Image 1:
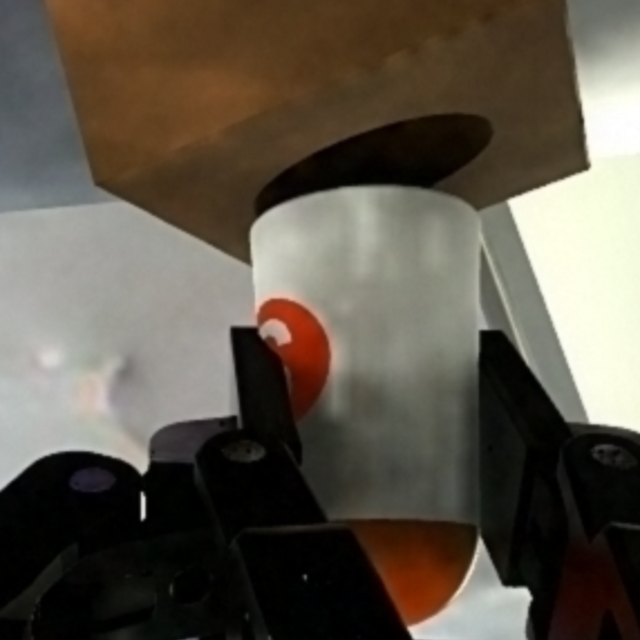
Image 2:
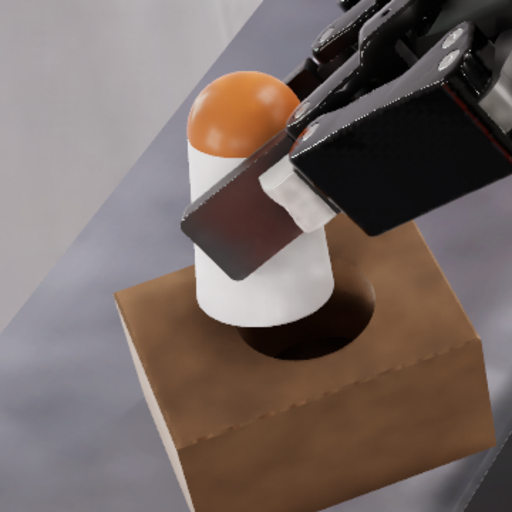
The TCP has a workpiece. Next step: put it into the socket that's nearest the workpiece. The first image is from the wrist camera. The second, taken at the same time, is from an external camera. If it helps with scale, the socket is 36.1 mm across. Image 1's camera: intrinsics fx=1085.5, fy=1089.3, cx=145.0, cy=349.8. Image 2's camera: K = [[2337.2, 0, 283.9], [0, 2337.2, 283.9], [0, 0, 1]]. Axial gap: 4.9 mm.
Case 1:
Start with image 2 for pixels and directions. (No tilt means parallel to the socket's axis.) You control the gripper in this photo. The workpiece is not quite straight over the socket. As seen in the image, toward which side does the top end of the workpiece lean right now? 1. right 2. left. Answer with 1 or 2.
1
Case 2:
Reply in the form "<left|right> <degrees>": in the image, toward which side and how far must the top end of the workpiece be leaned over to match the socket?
left 5.8
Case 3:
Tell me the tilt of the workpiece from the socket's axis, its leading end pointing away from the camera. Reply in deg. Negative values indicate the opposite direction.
-14.5
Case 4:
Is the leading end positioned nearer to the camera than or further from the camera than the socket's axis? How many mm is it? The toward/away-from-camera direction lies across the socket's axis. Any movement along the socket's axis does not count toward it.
3.5 mm further
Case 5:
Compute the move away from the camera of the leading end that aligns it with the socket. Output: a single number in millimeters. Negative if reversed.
-3.5
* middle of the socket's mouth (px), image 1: [371, 174]
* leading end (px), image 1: [362, 227]
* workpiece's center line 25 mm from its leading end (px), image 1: [368, 385]
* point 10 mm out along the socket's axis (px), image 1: [392, 236]
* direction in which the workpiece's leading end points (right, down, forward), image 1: [0.01, -0.97, 0.25]
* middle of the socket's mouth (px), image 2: [304, 307]
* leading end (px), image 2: [265, 292]
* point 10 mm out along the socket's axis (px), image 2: [298, 279]
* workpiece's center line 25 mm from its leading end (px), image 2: [255, 205]
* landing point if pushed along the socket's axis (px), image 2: [268, 305]
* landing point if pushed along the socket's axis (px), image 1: [353, 198]
